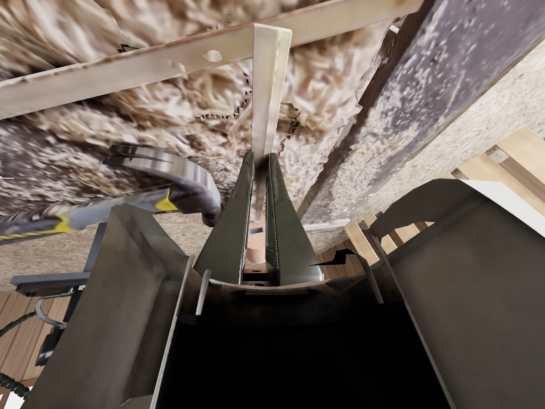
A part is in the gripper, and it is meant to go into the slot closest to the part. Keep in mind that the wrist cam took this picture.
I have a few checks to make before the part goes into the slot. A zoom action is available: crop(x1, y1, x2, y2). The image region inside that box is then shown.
crop(220, 170, 320, 270)
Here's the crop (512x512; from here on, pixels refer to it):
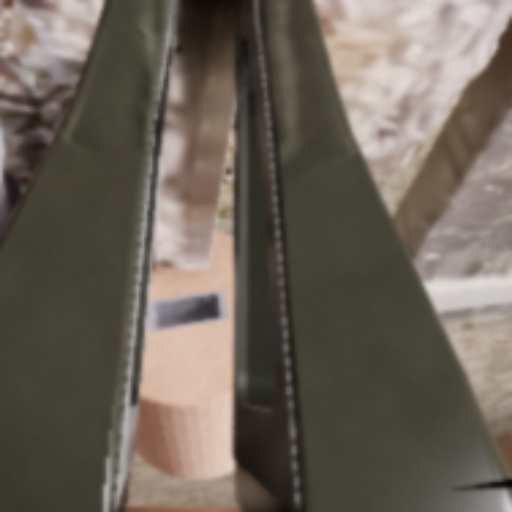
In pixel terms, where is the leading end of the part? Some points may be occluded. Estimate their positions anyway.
(182,261)
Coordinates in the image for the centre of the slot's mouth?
(186,311)
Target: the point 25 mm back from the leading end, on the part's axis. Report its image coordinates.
(188,190)
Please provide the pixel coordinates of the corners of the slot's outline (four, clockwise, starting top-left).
(152,304), (217,293), (221,317), (156,329)
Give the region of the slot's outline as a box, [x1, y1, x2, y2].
[152, 293, 221, 329]
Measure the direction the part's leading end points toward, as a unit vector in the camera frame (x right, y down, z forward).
[-0.12, 0.58, 0.81]
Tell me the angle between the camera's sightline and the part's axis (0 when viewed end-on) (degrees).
30
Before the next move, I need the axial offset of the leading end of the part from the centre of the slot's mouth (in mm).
2.3
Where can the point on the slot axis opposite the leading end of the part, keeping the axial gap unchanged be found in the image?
(186,306)
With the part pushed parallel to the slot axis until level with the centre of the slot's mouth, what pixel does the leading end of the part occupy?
(182,266)
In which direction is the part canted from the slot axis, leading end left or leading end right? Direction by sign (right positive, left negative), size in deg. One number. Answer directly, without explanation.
-6
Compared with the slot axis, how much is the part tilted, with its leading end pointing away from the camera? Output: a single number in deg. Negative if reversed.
-3
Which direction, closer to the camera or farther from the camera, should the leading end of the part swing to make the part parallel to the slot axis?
farther
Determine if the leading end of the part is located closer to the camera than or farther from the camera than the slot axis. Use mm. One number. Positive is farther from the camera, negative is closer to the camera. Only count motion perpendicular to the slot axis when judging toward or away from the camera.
9.7
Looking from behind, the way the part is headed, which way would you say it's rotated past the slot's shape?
Clockwise.
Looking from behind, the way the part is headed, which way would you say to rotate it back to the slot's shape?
Counterclockwise.
